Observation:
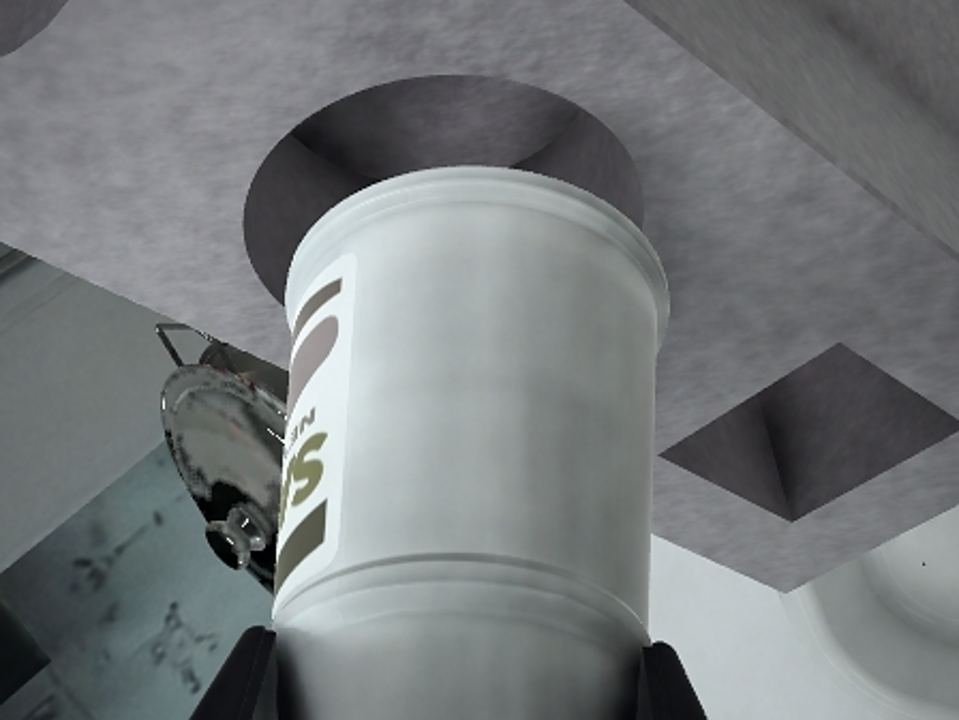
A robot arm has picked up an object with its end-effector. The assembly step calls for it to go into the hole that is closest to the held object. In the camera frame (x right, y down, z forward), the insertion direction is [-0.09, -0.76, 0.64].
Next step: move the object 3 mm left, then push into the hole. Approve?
No. Swing the object's back end 6.1° right, pivoting on its leading end. Then make that move, and guide it straight in.
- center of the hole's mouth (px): [446, 231]
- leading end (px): [478, 303]
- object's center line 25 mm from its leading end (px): [471, 476]
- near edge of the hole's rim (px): [429, 75]
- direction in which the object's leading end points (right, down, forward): [0.01, -0.75, 0.66]
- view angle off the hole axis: 46.3°
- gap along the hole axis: 13 mm
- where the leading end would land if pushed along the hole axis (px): [470, 226]
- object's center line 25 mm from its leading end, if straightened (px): [496, 478]
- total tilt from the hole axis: 6.2°
